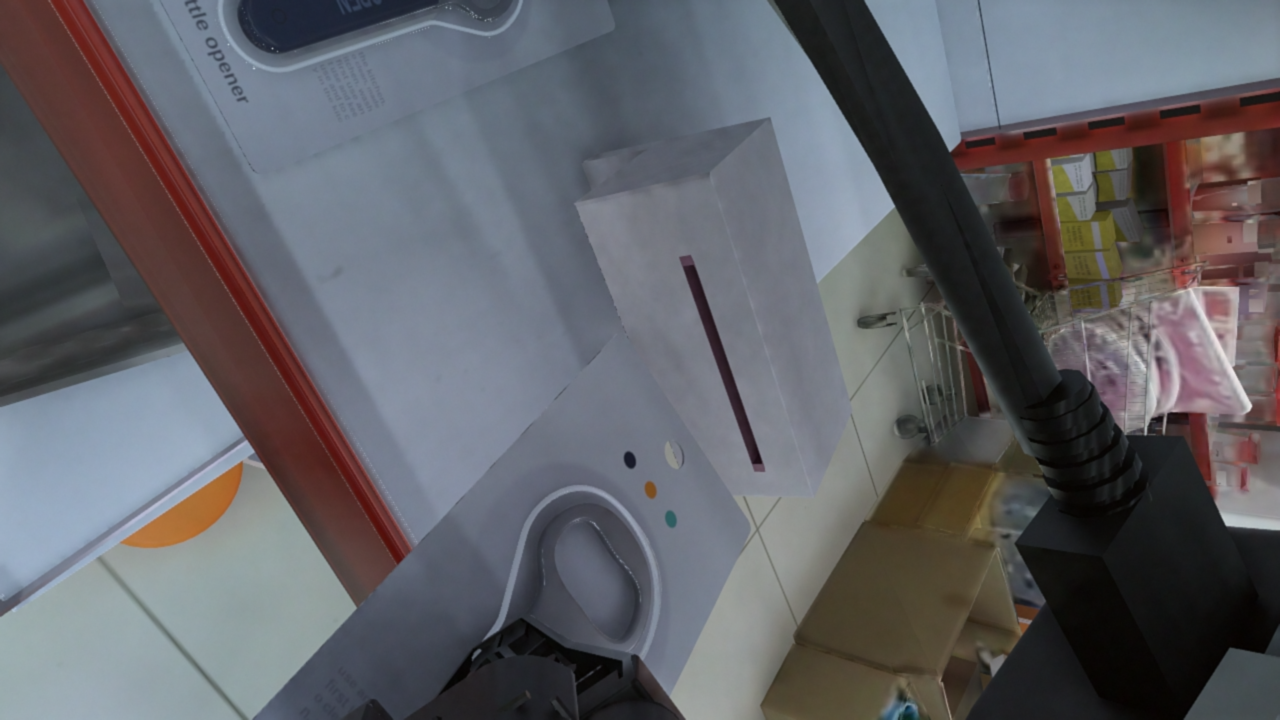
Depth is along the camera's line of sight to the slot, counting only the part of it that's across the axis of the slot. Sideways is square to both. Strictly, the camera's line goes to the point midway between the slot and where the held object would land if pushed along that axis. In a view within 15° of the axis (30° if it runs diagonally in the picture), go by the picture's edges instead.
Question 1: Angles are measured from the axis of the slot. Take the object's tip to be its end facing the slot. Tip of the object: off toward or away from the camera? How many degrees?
Away, 2°
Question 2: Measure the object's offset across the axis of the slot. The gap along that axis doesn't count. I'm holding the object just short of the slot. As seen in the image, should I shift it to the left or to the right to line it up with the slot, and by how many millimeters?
To the left, 1 mm
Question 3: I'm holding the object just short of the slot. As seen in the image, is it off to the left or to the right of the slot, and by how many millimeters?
To the right, 1 mm
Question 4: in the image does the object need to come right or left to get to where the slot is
left
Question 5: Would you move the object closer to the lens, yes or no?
No
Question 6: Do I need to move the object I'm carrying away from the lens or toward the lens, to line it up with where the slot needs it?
I need to move it away from the lens.
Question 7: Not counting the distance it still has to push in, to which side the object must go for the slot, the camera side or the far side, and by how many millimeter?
To the far side, 2 mm.
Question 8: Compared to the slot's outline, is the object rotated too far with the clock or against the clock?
against
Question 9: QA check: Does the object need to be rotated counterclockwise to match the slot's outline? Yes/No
No
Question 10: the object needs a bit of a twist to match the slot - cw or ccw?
cw
